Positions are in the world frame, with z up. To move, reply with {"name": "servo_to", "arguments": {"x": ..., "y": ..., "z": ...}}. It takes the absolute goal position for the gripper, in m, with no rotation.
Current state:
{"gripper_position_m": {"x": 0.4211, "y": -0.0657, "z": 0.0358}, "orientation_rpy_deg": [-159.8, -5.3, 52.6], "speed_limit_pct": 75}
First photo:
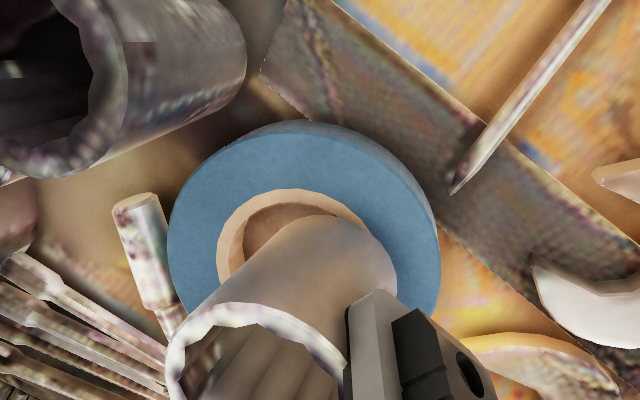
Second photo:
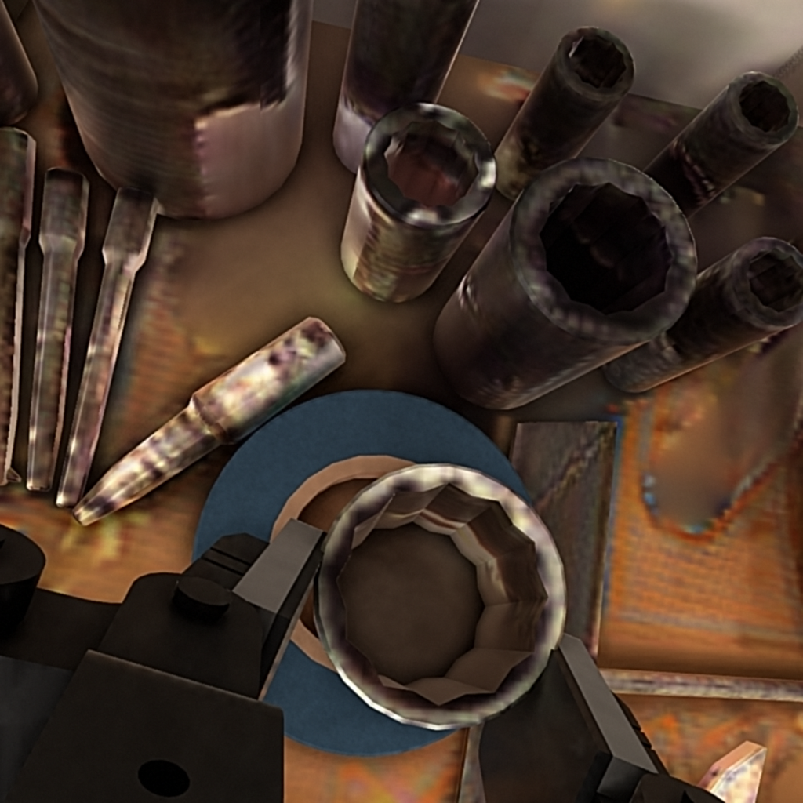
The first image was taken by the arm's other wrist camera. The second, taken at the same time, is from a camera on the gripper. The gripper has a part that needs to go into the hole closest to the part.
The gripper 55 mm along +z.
{"name": "servo_to", "arguments": {"x": 0.4211, "y": -0.0657, "z": 0.0908}}

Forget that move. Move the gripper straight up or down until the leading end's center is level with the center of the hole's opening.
{"name": "servo_to", "arguments": {"x": 0.4211, "y": -0.0657, "z": 0.0320}}
